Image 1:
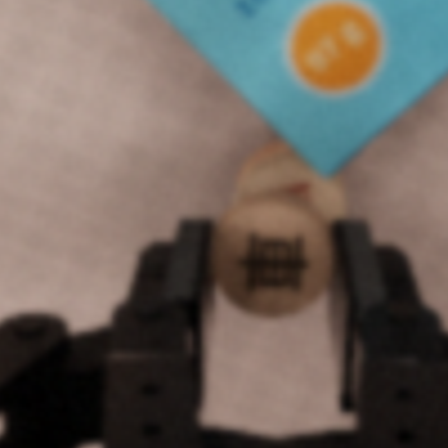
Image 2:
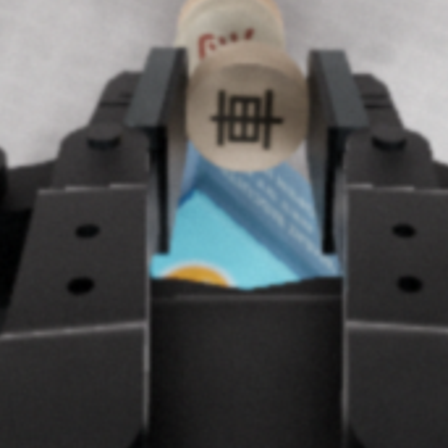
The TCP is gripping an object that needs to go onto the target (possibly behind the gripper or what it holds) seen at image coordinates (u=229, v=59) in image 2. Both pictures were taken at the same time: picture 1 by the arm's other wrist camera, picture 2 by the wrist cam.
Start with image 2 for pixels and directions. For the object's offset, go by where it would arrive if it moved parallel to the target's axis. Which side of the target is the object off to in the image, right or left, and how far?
Right, 3.8 mm
